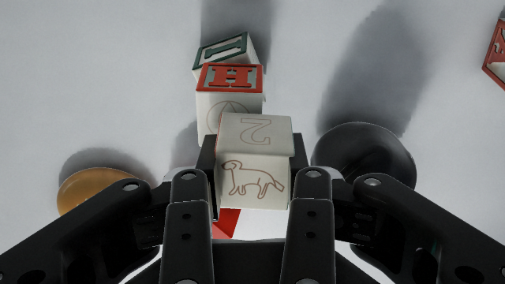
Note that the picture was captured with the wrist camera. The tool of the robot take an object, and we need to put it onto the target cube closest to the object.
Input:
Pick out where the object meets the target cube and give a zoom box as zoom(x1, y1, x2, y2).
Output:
zoom(190, 40, 370, 220)
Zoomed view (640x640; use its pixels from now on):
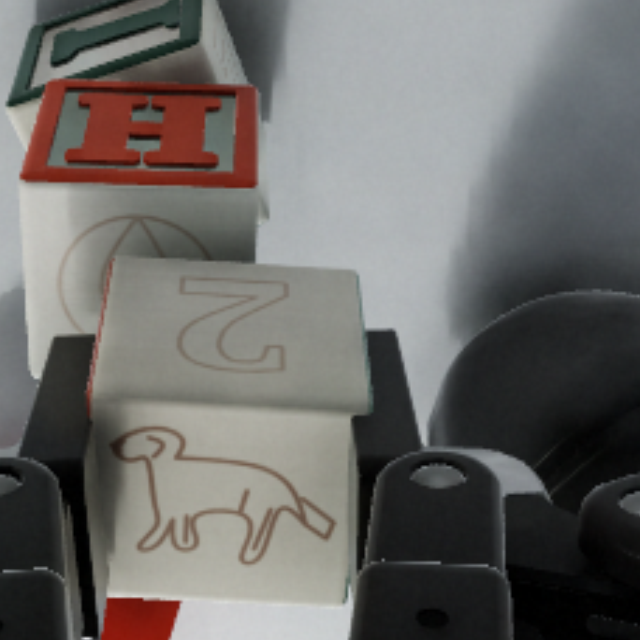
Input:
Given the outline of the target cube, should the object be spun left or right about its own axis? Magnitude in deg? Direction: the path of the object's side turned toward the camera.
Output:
left, 2°
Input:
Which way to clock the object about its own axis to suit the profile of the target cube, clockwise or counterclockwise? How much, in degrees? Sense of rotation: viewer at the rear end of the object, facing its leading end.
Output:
counterclockwise, 2°
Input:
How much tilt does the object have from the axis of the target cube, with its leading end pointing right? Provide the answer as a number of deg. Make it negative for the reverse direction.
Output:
0
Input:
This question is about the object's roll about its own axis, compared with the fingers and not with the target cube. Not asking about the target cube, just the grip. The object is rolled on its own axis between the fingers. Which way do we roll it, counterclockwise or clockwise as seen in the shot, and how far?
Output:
Counterclockwise, 5°
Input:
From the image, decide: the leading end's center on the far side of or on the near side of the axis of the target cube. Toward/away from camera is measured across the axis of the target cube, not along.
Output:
far side
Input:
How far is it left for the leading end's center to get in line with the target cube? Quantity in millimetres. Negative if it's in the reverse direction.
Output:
12.1
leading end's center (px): [228, 358]
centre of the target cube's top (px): [138, 288]
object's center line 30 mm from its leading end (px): [224, 504]
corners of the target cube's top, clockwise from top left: [15, 177], [259, 184], [250, 390], [28, 383]
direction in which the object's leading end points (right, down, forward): [0.02, -0.54, 0.84]
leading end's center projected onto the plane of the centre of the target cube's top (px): [228, 342]
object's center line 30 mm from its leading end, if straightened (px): [224, 510]
